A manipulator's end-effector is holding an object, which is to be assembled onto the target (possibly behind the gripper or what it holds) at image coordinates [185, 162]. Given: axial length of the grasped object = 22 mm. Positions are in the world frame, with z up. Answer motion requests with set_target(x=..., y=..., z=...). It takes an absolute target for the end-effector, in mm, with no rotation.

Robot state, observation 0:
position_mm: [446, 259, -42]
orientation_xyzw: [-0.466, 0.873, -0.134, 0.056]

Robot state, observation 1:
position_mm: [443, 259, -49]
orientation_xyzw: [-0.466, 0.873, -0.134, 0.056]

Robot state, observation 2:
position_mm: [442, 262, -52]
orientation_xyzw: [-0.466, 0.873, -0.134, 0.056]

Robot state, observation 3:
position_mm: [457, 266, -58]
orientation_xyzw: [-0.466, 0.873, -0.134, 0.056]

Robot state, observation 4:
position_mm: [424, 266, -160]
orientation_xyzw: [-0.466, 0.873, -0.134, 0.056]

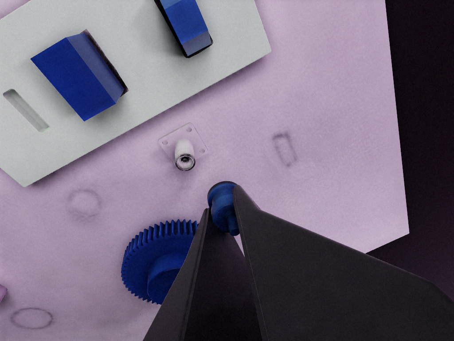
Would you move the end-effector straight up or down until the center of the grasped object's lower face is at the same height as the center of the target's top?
set_target(x=424, y=266, z=-172)
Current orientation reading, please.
[-0.466, 0.873, -0.134, 0.056]
